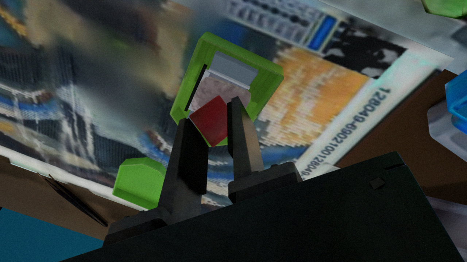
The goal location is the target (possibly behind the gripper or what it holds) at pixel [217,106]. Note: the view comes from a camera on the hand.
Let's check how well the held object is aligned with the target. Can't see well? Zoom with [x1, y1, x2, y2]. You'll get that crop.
[170, 50, 270, 150]
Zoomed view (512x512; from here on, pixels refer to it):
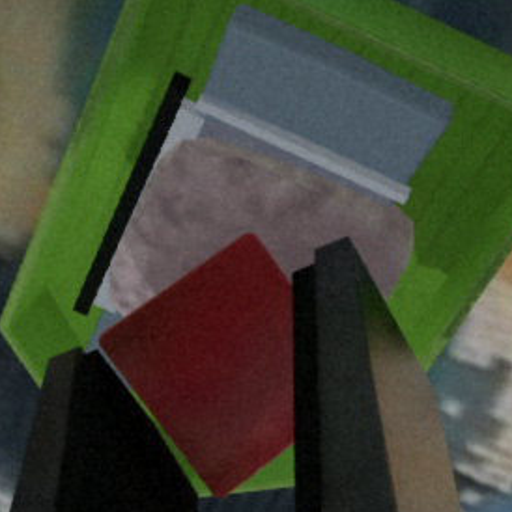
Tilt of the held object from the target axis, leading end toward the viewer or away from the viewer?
away
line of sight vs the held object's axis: 24°
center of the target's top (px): [245, 288]
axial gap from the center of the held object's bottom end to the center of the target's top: 11.4 mm
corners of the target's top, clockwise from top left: [174, 150], [407, 257], [307, 407], [99, 315]
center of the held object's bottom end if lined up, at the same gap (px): [218, 360]
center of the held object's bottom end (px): [235, 365]
